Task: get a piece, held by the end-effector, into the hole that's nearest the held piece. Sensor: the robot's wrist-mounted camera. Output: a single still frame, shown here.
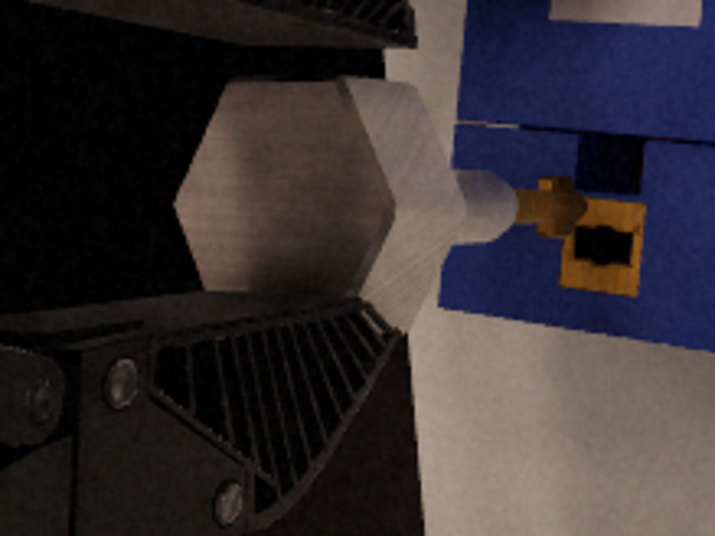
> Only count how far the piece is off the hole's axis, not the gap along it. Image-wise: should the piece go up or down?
Down
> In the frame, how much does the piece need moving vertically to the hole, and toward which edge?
7.4 mm, toward the bottom edge
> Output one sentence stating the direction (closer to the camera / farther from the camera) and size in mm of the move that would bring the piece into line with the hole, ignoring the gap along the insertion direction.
Move it 1.6 mm farther from the camera.
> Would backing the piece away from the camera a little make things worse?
No
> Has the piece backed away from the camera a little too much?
No
